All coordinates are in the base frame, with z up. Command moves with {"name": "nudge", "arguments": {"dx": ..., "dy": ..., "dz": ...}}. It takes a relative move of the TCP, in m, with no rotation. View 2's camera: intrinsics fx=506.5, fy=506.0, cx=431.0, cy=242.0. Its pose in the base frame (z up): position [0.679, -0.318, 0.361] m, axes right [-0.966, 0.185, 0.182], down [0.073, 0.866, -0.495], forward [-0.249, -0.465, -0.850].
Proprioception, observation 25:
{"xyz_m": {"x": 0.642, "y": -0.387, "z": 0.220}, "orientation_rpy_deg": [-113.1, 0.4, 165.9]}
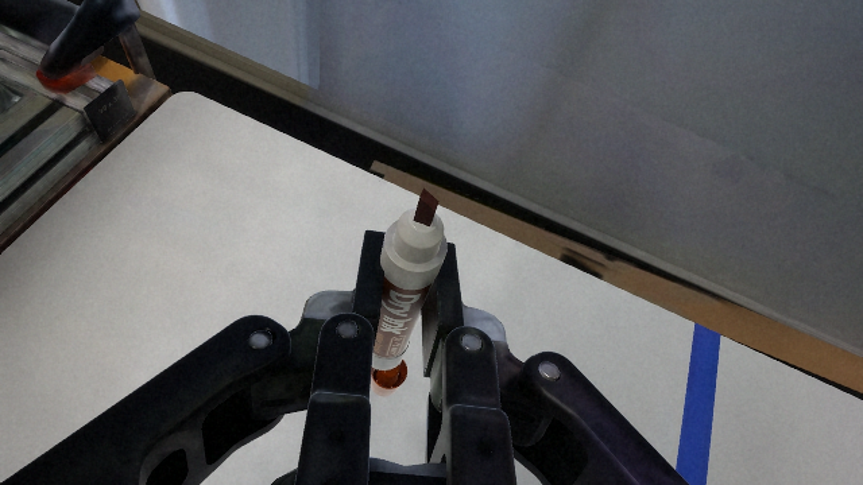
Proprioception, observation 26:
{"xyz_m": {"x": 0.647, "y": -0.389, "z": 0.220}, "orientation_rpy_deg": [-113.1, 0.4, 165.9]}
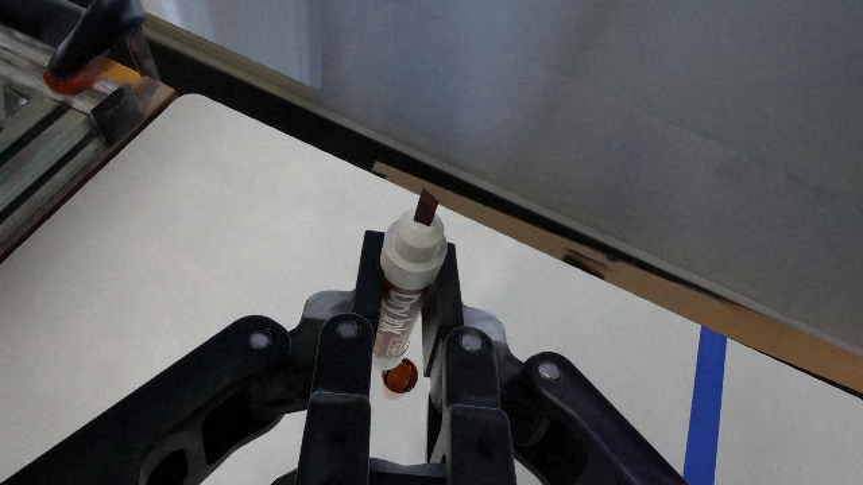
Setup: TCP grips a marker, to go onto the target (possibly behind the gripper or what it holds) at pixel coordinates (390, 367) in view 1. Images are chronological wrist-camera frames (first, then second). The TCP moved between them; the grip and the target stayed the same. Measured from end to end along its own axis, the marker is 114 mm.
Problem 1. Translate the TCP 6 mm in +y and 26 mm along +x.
{"name": "nudge", "arguments": {"dx": 0.026, "dy": 0.006, "dz": 0.000}}
